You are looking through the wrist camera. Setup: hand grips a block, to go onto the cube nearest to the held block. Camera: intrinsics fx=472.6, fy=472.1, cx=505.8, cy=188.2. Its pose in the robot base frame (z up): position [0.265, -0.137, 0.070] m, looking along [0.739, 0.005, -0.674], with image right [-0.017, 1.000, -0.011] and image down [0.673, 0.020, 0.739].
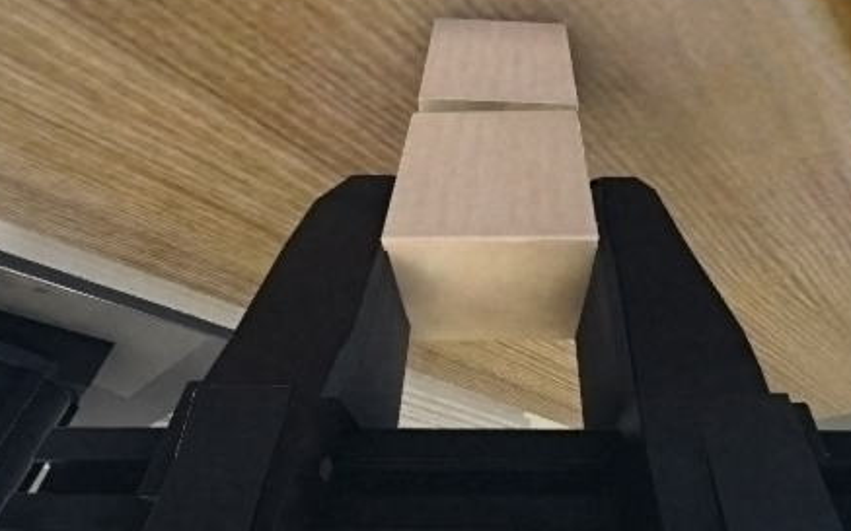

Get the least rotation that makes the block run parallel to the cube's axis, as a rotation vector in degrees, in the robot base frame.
[1, 1, 0]
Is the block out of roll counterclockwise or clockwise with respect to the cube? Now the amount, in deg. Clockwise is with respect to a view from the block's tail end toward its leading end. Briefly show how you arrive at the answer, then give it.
Across its leading end, its midline runs from (423, 168) to (570, 167)
Matched to the cube, that would run from (423, 165) to (570, 170)
So it's rolled about 4° counterclockwise
So: counterclockwise, 4°
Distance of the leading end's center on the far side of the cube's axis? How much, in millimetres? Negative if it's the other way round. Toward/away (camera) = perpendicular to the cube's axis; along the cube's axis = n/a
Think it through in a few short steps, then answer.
Leading end at (497, 168), cube at (496, 159)
Gap along the axis ≈ 4.3 mm
Pushed straight on, it lands at (497, 153)
Its miss has a component of 6.5 px closer to the camera
Scale that way ≈ 3.53 px/mm
Offset = 6.5 / 3.53 = 1.8 mm
So: -1.8
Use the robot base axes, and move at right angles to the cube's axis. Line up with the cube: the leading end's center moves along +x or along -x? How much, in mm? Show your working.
Move right ≈ -0.1 mm, along [0.02, 1.00, 0.00]
Move farther from the camera ≈ 1.9 mm, along [1.00, -0.02, 0.00]
x: -0.1 × 0.02 + 1.9 × 1.0 = 1.9 mm
So: +x, 1.9 mm
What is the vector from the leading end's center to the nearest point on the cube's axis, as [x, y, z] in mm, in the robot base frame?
[1.8, -0.2, 0.0]
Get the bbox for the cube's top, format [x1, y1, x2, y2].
[416, 97, 580, 208]
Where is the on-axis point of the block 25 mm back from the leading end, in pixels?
(494, 276)
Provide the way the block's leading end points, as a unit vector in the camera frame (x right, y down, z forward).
[0.00, -0.73, 0.69]
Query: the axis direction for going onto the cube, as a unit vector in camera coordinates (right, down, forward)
[0.01, -0.74, 0.67]
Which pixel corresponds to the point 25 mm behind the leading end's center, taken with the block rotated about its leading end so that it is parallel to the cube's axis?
(493, 277)
